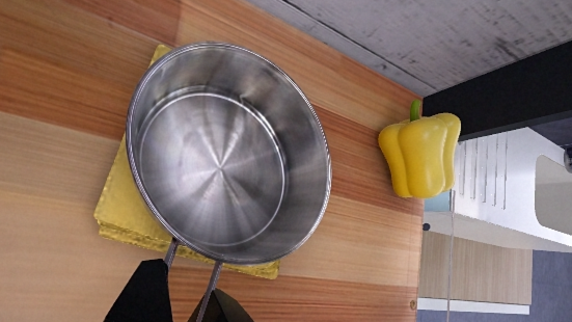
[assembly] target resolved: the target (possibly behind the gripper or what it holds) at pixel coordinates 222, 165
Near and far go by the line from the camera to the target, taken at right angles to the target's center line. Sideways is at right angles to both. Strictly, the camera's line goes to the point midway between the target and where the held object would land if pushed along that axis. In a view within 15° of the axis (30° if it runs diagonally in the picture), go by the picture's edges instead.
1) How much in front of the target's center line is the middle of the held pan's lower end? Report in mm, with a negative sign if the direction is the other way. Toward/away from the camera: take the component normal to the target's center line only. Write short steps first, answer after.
Leading end at (220, 167), target at (222, 165)
Gap along the axis ≈ 8.8 mm
Pushed straight on, it lands at (214, 170)
Its miss has a component of 8.9 px toward the viewer
Scale that way ≈ 1.61 px/mm
Offset = 8.9 / 1.61 = 5.5 mm
Final answer: 5.5

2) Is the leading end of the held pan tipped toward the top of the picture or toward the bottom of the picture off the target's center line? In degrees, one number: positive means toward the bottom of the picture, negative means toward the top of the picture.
4

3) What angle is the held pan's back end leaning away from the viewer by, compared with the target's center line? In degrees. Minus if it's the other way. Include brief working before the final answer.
If it were straight, the held pan would be seen about 24° from end-on
It's seen about 30° from end-on
Its back end leans 30 - 24 = 6° away from the viewer, so its leading end points toward the viewer
Final answer: 6

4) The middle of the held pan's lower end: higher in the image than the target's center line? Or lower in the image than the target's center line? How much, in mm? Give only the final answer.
Lower, 0.8 mm

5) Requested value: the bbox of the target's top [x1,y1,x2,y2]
[88, 38, 313, 274]

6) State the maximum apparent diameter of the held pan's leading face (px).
170 px

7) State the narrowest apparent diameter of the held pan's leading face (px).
147 px

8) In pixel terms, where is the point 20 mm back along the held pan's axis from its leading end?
(237, 156)

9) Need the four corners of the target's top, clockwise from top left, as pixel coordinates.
(158, 38), (313, 125), (276, 274), (88, 223)

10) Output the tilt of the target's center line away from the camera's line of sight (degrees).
24°

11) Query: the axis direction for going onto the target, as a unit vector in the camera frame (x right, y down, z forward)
[-0.41, 0.04, 0.91]

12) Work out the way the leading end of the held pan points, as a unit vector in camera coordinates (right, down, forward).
[-0.46, 0.16, 0.88]
